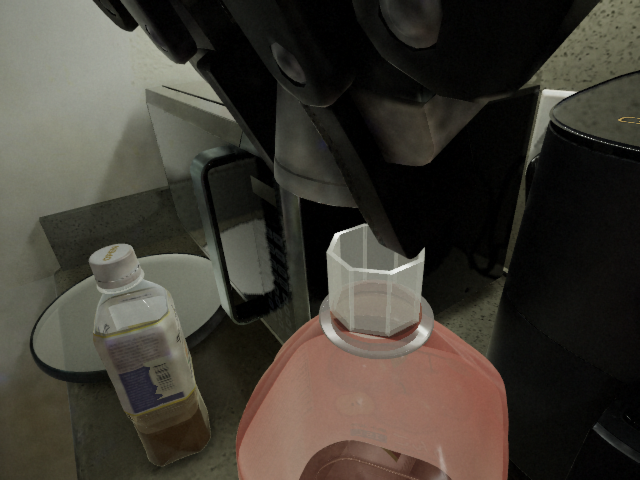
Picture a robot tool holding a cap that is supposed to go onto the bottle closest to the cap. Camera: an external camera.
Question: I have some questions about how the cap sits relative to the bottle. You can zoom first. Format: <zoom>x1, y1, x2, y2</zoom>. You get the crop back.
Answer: <zoom>180, 60, 460, 340</zoom>
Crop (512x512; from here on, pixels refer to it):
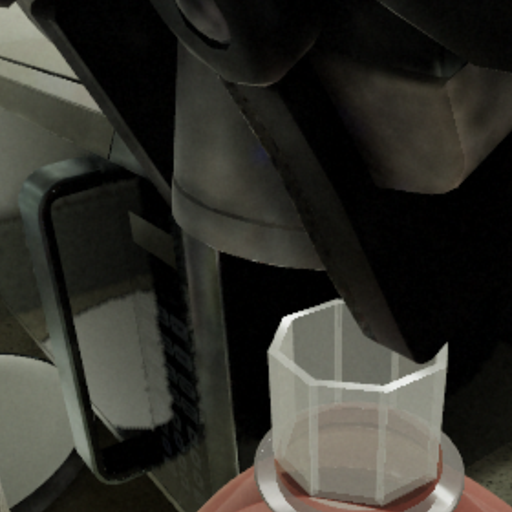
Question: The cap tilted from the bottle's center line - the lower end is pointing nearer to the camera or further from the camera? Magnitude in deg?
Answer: nearer, 1.2°
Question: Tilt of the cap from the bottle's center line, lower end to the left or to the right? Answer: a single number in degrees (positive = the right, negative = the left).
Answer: -7.2
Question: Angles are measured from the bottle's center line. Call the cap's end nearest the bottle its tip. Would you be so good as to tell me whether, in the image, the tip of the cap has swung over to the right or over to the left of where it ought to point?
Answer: It has swung 7.2° over to the left.
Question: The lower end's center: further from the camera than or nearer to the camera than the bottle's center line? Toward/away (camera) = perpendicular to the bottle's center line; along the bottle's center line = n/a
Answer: nearer
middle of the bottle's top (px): (359, 340)
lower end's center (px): (302, 218)
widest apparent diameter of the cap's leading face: 263 px
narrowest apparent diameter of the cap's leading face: 91 px
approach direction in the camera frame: [0.06, 0.87, 0.49]
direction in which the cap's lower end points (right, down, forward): [-0.07, 0.87, 0.48]
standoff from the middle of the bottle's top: 21.2 mm
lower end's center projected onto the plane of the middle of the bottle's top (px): (306, 367)
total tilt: 7.3°
